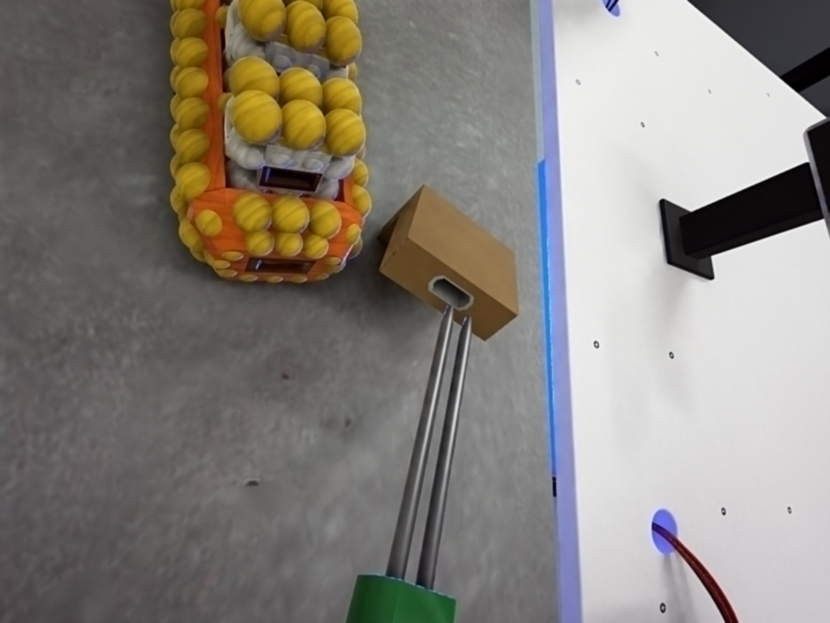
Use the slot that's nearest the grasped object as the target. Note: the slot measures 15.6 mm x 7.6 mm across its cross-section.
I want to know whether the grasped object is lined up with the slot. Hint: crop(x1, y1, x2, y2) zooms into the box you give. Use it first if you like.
crop(400, 230, 610, 440)
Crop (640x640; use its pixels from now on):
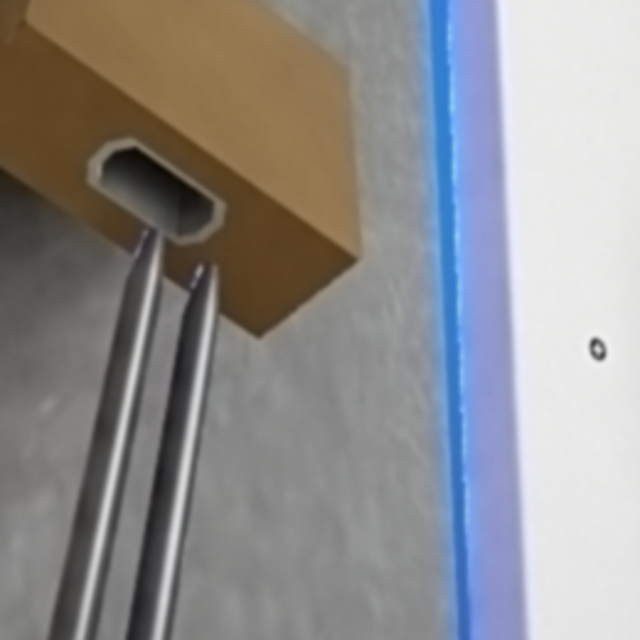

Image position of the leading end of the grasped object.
(182, 249)

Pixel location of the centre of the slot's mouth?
(156, 193)

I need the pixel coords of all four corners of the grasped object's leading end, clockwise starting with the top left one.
(141, 231), (153, 222), (223, 266), (211, 275)

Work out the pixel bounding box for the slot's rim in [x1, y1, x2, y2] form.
[98, 147, 214, 236]

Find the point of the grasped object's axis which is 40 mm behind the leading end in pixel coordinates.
(124, 566)

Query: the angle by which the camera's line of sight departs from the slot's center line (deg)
37°

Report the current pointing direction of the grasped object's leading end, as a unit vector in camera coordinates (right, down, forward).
[0.21, -0.74, 0.64]

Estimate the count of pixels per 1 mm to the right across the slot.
8.1

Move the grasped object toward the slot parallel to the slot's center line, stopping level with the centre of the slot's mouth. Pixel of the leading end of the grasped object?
(188, 182)

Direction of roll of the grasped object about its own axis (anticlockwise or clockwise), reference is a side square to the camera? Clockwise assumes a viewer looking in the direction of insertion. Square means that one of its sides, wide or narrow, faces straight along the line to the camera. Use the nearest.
clockwise

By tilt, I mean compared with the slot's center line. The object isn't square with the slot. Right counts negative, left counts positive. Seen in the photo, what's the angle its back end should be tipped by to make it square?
-4°

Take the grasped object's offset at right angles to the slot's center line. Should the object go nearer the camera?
No

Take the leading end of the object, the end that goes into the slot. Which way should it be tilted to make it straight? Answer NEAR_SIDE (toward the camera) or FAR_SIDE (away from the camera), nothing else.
FAR_SIDE

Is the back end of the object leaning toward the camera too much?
No

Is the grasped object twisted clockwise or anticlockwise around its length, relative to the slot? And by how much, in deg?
anticlockwise, 1°

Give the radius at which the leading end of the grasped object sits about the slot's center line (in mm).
4.4 mm
